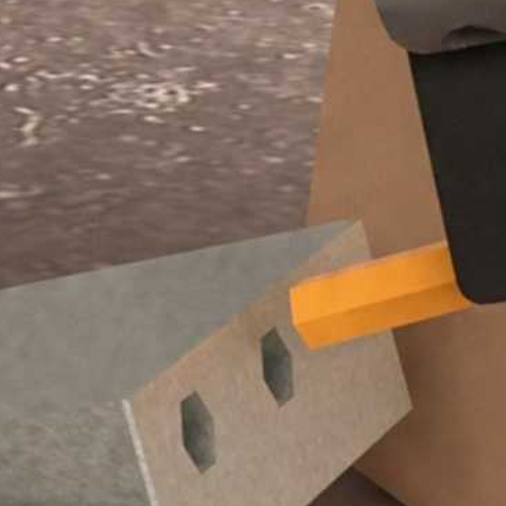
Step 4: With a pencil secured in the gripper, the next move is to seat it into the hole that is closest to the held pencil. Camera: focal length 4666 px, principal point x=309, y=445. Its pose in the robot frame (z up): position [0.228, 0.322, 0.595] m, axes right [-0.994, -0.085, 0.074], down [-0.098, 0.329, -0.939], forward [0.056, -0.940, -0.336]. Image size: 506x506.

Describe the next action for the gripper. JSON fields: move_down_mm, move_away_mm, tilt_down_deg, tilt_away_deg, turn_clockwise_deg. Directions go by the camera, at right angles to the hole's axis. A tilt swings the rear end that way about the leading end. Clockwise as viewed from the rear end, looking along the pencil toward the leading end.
{"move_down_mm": 4.9, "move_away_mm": 6.3, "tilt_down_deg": 4, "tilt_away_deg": 3, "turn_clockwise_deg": 0}

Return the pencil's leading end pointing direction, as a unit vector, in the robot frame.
[0.87, -0.26, -0.42]

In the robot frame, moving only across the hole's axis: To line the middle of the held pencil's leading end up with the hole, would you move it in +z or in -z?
-z

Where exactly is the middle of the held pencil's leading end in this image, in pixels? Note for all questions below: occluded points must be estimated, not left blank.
x=306, y=314

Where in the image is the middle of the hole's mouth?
x=277, y=367

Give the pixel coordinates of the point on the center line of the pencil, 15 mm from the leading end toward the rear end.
x=433, y=280

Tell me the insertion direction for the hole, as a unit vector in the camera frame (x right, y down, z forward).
[-0.91, 0.16, 0.39]

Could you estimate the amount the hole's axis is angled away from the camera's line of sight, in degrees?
67 degrees

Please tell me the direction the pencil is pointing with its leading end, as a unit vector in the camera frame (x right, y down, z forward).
[-0.87, 0.22, 0.43]

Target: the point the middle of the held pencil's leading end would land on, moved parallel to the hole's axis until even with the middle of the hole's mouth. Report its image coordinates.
x=245, y=326
